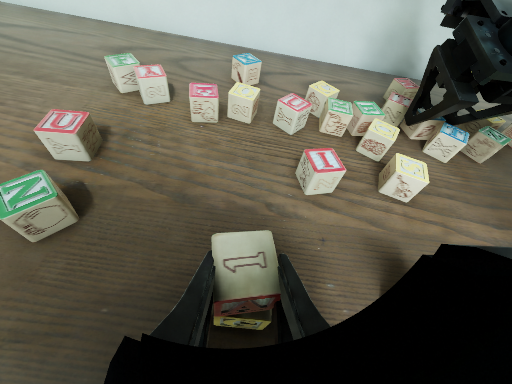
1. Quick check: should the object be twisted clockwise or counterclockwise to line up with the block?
clockwise
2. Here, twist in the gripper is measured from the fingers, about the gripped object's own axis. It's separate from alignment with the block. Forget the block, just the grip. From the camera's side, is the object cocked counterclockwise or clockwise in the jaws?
counterclockwise
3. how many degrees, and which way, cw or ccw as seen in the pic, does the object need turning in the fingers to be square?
9° cw
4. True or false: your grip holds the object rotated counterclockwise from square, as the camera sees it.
True
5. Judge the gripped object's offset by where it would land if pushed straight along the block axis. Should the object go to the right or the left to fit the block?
It should go to the right.
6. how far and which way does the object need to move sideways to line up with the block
4 mm right
